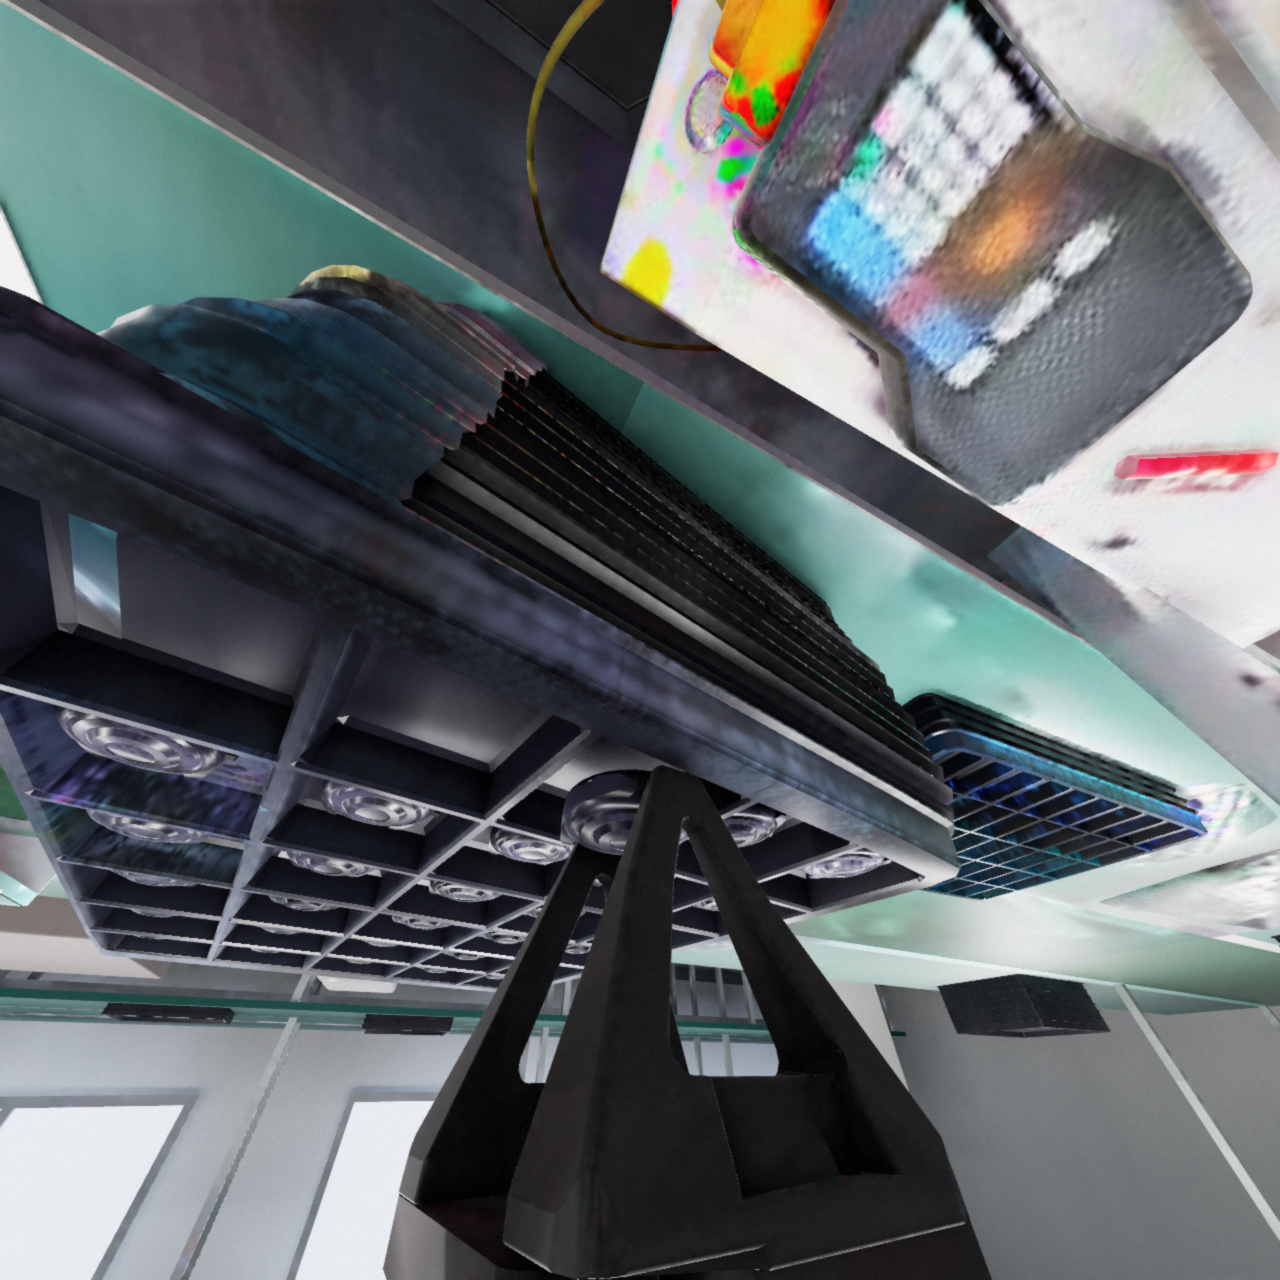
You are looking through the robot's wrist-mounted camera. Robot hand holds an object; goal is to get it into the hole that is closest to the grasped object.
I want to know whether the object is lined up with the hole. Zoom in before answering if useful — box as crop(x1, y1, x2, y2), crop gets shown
crop(420, 470, 880, 930)
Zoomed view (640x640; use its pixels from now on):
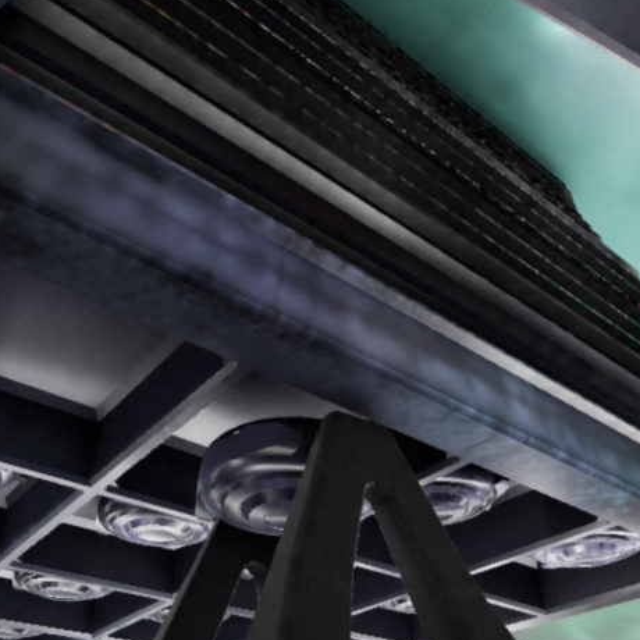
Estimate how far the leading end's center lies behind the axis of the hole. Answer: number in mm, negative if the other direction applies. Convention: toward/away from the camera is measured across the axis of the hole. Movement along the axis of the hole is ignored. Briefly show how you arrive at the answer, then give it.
Leading end at (292, 459), hole at (275, 475)
Gap along the axis ≈ 4.1 mm
Pushed straight in, it lands at (293, 442)
Its miss has a component of 32.8 px toward the viewer
Scale that way ≈ 1.96 px/mm
Offset = 32.8 / 1.96 = 16.7 mm
=> -16.7
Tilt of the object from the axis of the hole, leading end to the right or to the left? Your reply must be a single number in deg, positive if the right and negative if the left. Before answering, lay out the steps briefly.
Leading end at (292, 459)
10 mm back along its center line: (292, 505)
If it were straight, that would be at (292, 505)
The difference has a component of 0.2 px to the right
At about 4.76 px/mm, that's 0.2 / 4.76 = 0.0 mm
Its back end leans asin(0.0 / 10) = 0° that way
=> 0
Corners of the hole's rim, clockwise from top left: (103, 490), (253, 370), (461, 459), (289, 542)
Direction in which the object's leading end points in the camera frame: [-0.01, -0.67, 0.74]
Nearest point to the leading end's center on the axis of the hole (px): (275, 491)
